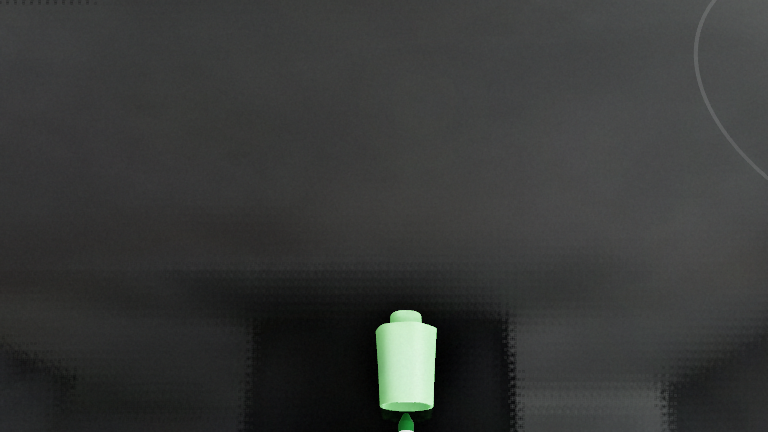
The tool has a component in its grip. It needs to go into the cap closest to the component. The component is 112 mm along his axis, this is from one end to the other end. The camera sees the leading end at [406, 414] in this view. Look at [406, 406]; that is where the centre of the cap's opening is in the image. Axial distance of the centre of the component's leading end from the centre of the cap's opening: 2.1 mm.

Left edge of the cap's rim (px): [382, 406]
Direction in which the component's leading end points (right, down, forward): [0.02, -0.70, 0.72]
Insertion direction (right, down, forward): [0.01, -0.88, 0.47]
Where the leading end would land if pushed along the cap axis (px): [405, 406]
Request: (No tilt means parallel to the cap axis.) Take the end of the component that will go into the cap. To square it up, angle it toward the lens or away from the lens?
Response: Toward the lens
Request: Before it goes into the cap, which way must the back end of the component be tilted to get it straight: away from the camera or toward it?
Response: The back end must be tilted 18° away from the camera.
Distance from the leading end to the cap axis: 0 mm
